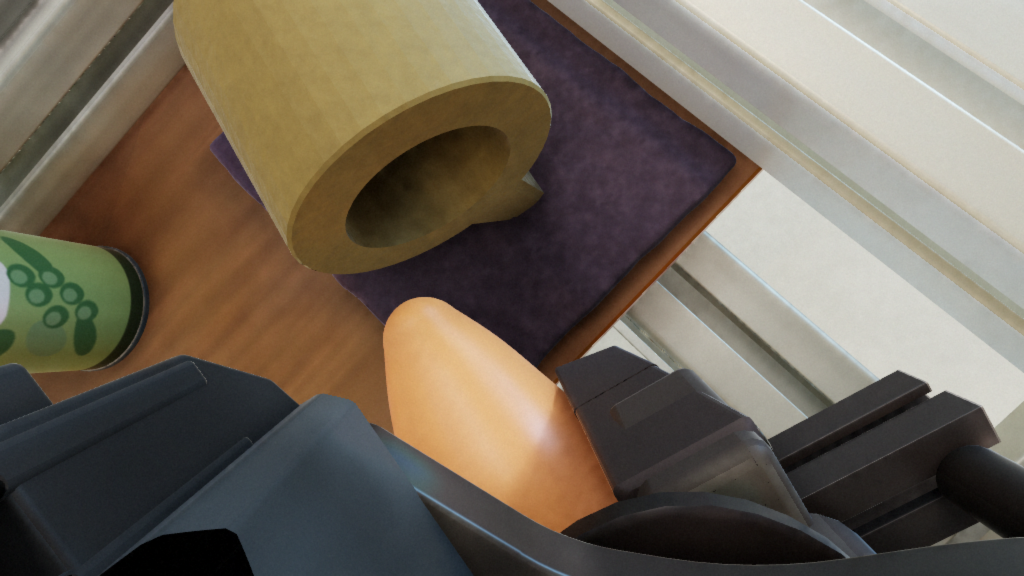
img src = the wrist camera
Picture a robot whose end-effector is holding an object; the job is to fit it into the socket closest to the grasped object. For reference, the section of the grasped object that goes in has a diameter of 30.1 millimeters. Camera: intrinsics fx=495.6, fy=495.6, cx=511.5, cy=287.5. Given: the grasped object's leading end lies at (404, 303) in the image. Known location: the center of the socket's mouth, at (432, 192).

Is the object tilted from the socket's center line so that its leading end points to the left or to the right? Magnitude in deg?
Left, 1 degree
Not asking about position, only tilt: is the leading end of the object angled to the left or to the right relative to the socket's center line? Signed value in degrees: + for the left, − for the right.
+1
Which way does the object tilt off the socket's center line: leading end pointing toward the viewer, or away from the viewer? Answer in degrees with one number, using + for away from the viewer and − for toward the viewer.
-1
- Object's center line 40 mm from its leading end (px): (525, 500)
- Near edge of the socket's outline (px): (414, 146)
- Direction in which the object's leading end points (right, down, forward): [-0.55, -0.82, 0.17]
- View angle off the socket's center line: 65 degrees
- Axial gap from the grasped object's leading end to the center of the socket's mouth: 16.4 mm
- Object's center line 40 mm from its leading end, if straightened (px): (522, 503)
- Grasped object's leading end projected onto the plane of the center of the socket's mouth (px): (360, 231)
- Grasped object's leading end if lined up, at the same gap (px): (476, 261)
